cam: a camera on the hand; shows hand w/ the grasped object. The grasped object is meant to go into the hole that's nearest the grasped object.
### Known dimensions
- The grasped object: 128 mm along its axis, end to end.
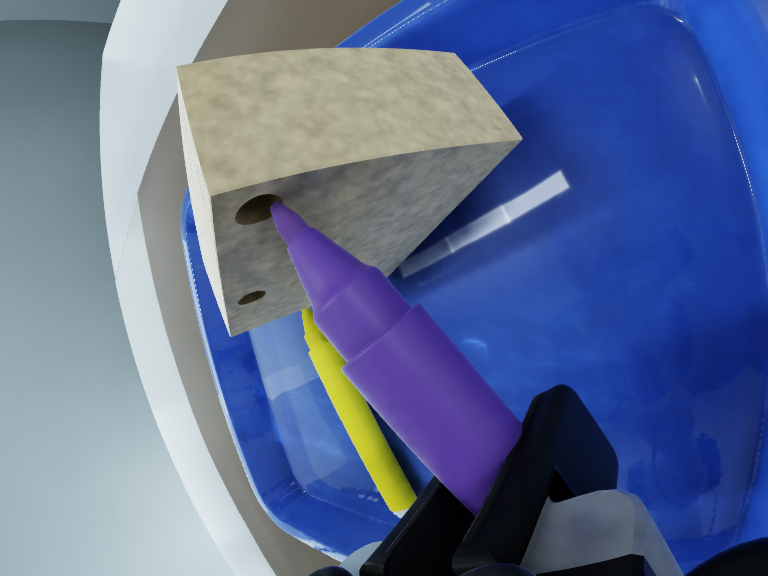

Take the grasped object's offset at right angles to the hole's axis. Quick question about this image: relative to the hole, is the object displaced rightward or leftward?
It's displaced rightward.
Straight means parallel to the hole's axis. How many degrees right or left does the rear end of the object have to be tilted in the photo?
14.1° left.
